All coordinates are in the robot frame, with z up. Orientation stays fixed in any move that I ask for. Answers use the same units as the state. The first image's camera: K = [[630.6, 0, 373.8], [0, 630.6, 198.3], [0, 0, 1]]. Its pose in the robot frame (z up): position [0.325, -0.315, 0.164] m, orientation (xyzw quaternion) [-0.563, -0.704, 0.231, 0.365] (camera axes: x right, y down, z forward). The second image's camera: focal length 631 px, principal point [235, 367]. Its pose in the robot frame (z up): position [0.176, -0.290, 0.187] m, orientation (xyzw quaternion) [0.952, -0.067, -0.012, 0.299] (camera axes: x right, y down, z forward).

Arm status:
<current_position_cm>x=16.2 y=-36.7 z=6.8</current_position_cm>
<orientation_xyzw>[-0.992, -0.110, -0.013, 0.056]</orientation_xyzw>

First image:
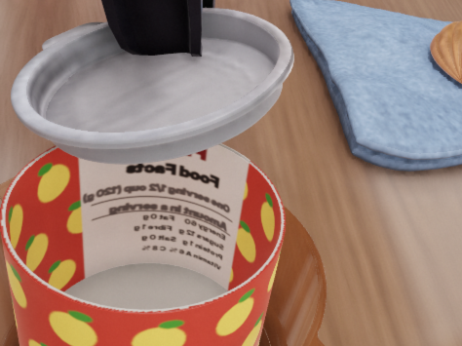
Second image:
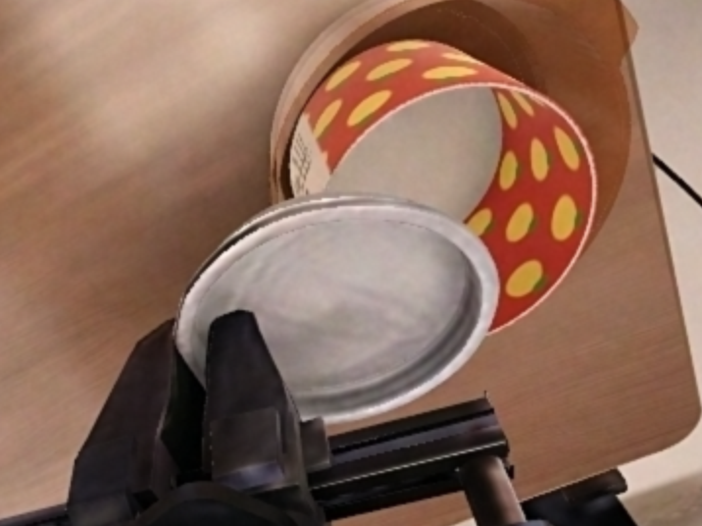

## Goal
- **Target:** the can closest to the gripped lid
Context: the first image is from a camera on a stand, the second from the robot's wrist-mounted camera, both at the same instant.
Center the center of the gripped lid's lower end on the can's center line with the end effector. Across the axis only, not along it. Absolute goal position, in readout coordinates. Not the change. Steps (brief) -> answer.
Now at x=16.2 y=-36.7 z=6.8
Move by x=2.9 y=0.8 z=0.0
x: 16.2 + 2.9 = 19.1
y: -36.7 + 0.8 = -35.9
z: 6.8 + 0.0 = 6.8
=> x=19.1 y=-35.9 z=6.8

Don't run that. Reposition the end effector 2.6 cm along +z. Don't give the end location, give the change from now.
x=0.0 y=0.0 z=2.6
